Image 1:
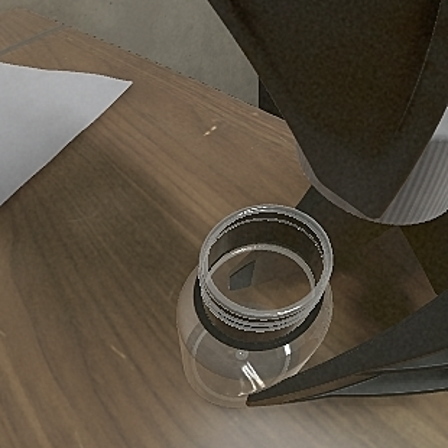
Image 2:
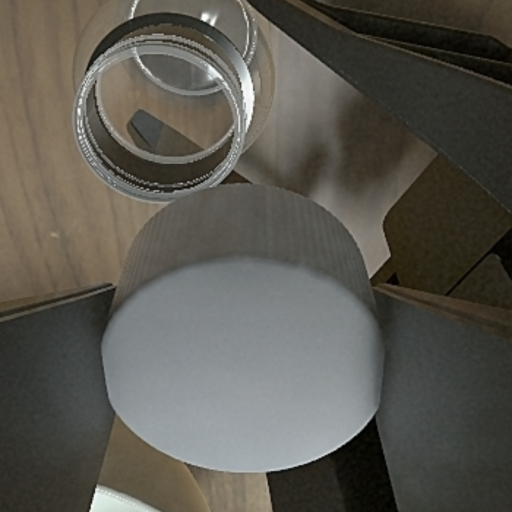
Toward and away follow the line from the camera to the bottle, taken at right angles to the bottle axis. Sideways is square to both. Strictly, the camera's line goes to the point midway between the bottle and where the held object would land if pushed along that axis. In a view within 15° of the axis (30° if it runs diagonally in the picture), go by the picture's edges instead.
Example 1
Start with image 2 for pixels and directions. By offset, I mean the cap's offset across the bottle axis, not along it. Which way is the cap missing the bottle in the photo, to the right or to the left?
It's missing it to the right.

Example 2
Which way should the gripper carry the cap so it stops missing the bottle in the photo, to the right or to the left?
It should carry it to the left.

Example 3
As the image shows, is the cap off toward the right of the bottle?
Yes

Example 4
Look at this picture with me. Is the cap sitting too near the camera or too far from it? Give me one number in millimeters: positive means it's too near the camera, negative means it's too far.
-11.7 mm

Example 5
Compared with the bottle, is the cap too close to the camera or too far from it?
Too far
